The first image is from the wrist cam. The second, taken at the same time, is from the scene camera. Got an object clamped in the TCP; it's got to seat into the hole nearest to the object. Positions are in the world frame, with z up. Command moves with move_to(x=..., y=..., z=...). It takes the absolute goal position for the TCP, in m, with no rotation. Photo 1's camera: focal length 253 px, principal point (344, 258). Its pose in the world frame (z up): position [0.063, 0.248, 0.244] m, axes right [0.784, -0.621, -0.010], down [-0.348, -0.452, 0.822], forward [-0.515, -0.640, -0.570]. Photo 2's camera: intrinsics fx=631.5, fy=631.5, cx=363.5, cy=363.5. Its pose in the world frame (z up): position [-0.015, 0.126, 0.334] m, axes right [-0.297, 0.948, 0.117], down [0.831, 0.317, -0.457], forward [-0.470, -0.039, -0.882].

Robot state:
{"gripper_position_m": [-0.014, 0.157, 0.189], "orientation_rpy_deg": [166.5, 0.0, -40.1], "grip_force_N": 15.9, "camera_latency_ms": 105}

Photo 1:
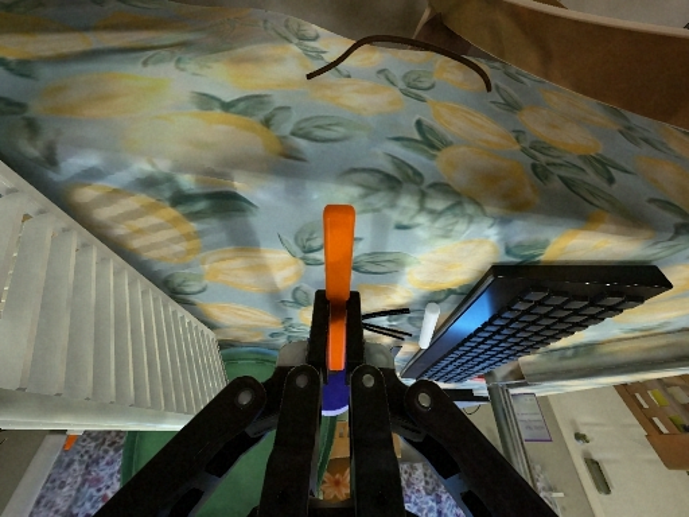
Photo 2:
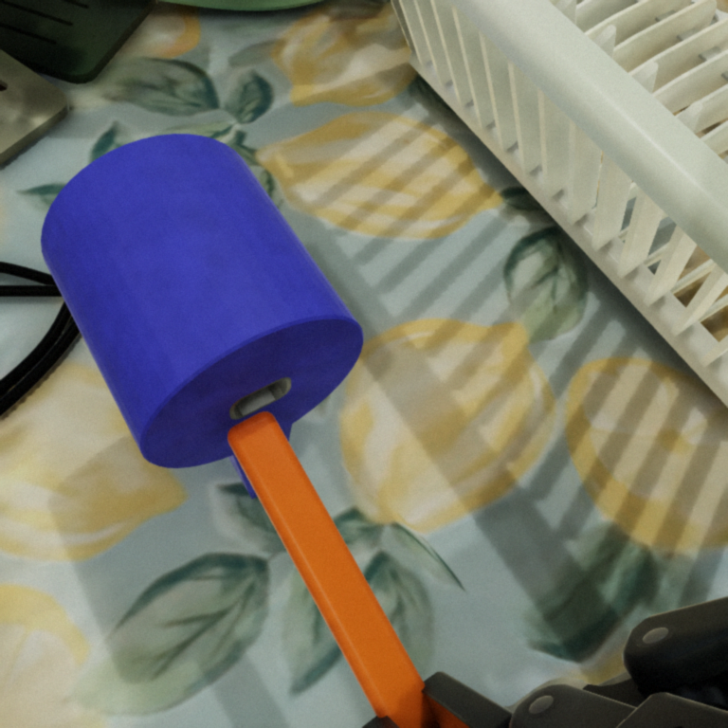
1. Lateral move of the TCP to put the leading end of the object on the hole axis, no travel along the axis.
move_to(x=-0.018, y=0.160, z=0.189)
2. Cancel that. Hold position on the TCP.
move_to(x=-0.014, y=0.157, z=0.189)
